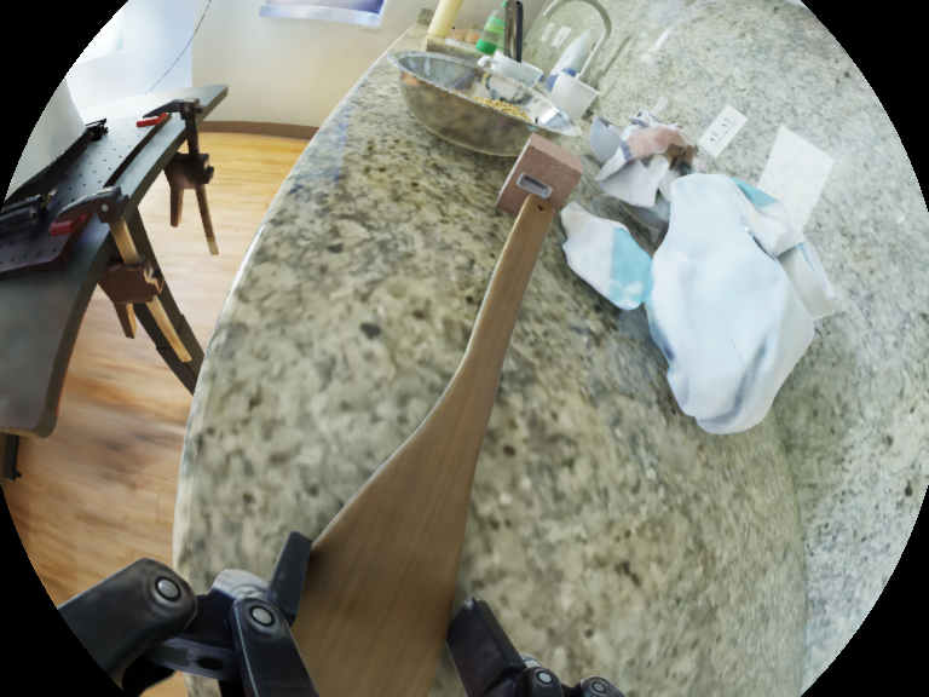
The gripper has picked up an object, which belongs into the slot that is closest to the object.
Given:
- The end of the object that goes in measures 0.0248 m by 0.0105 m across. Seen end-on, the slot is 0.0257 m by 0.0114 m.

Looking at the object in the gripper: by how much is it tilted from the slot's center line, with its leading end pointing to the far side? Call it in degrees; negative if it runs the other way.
-1

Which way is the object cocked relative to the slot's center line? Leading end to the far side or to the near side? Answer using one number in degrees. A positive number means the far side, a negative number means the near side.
-1

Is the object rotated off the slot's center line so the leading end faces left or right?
right

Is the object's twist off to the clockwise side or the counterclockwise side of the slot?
clockwise

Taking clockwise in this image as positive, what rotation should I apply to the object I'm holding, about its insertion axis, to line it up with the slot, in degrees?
-9°

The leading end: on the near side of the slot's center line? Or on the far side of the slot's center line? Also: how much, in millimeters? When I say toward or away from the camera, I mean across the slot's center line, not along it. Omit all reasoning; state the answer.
9.6 mm to the far side

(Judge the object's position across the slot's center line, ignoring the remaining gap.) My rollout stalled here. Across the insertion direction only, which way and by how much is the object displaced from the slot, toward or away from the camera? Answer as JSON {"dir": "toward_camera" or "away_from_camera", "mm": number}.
{"dir": "away_from_camera", "mm": 9.6}

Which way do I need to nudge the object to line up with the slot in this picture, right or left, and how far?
Left, 7.8 mm

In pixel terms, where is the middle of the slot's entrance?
(534, 186)

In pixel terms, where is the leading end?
(541, 202)

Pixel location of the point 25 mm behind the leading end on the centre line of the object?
(536, 216)

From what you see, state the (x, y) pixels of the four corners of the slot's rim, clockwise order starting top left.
(523, 173), (551, 188), (544, 198), (517, 184)

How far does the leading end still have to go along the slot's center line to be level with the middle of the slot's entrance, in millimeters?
Hard to tell at this size: probably 0 to 26 mm. A closer look would help.

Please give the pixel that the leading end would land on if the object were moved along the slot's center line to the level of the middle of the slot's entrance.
(541, 197)

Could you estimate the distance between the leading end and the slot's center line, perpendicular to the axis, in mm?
12.3
